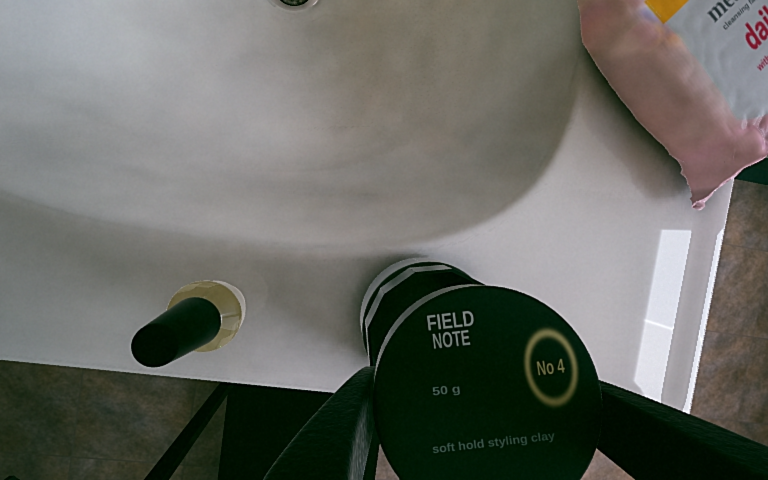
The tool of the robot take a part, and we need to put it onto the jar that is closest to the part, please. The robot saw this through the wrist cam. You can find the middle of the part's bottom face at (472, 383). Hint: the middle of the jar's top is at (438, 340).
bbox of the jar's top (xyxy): [367, 268, 506, 410]
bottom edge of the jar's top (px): (437, 410)
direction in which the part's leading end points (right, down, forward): [0.00, 0.11, 0.99]
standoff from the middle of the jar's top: 30 mm
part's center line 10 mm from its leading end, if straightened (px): (483, 396)
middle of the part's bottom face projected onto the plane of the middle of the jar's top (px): (448, 353)
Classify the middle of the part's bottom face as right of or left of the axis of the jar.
right
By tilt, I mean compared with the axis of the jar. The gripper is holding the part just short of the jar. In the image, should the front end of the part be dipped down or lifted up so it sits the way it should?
up
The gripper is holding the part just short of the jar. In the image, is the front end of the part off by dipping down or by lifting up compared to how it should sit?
down
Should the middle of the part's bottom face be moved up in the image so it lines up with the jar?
yes
